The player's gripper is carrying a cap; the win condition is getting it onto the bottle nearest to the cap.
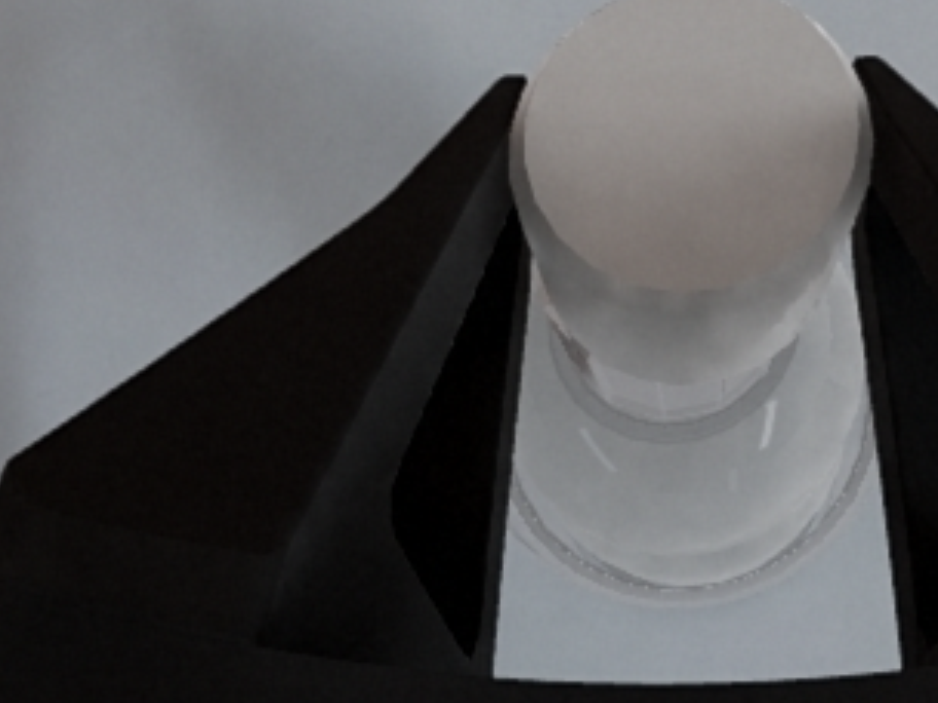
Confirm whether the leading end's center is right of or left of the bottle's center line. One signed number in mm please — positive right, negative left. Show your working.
Leading end at (689, 234), bottle at (666, 254)
Gap along the axis ≈ 2.3 mm
Pushed straight on, it lands at (689, 240)
Its miss has a component of 24.2 px right
Scale that way ≈ 8.23 px/mm
Offset = 24.2 / 8.23 = 2.9 mm
=> 2.9

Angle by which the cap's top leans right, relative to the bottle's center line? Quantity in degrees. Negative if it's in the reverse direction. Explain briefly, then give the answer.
Leading end at (689, 234)
20 mm back along its center line: (690, 167)
If it were straight, that would be at (686, 167)
The difference has a component of 4.3 px right
At about 9.73 px/mm, that's 4.3 / 9.73 = 0.4 mm
Its top leans asin(0.4 / 20) = 1° that way, so its leading end points left
=> 1

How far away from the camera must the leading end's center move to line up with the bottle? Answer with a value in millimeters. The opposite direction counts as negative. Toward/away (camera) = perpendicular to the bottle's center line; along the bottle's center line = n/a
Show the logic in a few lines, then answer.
Leading end at (689, 234), bottle at (666, 254)
Gap along the axis ≈ 2.3 mm
Pushed straight on, it lands at (689, 240)
Its miss has a component of 12.5 px farther from the camera
Scale that way ≈ 7.59 px/mm
Offset = 12.5 / 7.59 = 1.6 mm
=> -1.6
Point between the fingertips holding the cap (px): (689, 110)
